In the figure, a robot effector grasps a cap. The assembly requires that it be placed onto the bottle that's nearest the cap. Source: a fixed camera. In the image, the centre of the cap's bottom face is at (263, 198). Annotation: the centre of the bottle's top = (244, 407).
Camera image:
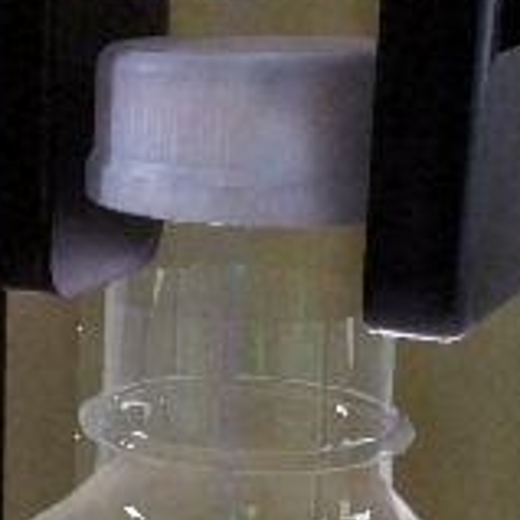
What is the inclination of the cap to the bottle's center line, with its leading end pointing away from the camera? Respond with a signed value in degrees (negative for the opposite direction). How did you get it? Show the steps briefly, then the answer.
If it were straight, the cap would be seen about 82° from end-on
It's seen about 81° from end-on
Its back end leans 82 - 81 = 1° nearer to the camera, so its leading end points further from the camera
Answer: 1
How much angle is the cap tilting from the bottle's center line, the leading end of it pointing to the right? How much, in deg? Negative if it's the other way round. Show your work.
Leading end at (263, 198)
10 mm back along its center line: (269, 72)
If it were straight, that would be at (269, 72)
The difference has a component of 0.1 px to the left
At about 12.97 px/mm, that's 0.1 / 12.97 = 0.0 mm
Its back end leans asin(0.0 / 10) = 0° that way
Answer: 0
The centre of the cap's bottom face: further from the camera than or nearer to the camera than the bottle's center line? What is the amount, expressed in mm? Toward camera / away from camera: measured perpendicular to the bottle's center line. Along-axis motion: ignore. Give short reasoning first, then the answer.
Leading end at (263, 198), bottle at (244, 407)
Gap along the axis ≈ 17.9 mm
Pushed straight on, it lands at (253, 414)
Its miss has a component of 6.7 px nearer to the camera
Scale that way ≈ 3.07 px/mm
Offset = 6.7 / 3.07 = 2.2 mm
Answer: 2.2 mm nearer
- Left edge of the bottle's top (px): (78, 399)
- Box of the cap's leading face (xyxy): [86, 173, 447, 227]
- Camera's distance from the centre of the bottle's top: 16.1 cm
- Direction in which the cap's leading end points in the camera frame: [0.01, 0.97, 0.25]
